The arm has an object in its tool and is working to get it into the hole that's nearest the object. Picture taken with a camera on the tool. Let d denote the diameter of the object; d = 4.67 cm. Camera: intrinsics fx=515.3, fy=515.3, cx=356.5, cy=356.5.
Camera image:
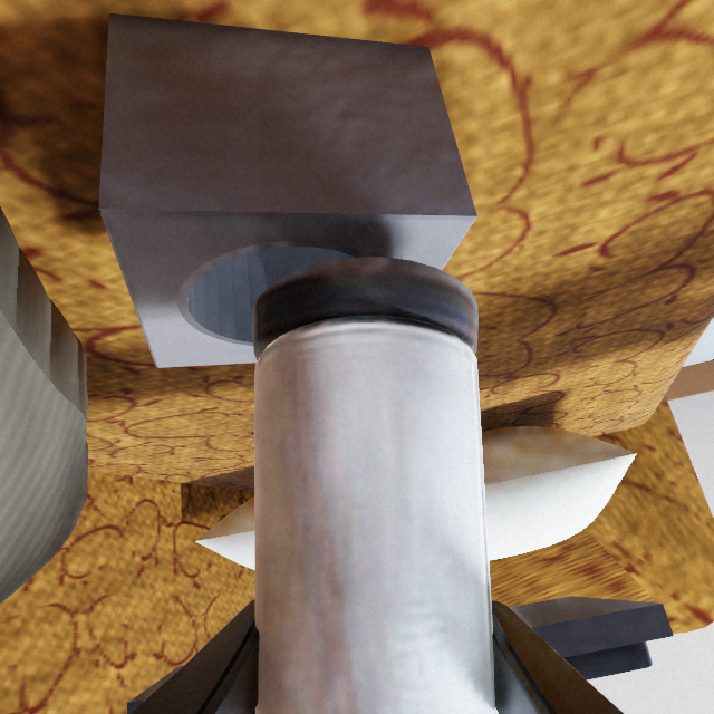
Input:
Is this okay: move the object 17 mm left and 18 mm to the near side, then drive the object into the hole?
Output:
No. That move goes the wrong way. Tilt the object's tail end 7° right and 5° to the far side, pivoting on its leading end. Move the object 17 mm left and 18 mm to the far side. Then push it straight in.
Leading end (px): (364, 325)
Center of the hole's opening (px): (287, 303)
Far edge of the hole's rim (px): (298, 342)
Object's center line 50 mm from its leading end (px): (374, 584)
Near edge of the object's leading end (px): (366, 255)
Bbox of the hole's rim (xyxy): [186, 246, 381, 343]
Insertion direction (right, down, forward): [-0.14, -0.92, 0.38]
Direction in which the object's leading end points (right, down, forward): [-0.02, -0.89, 0.46]
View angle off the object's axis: 59°
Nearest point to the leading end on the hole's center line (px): (294, 367)
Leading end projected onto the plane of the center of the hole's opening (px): (352, 255)
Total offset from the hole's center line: 25 mm
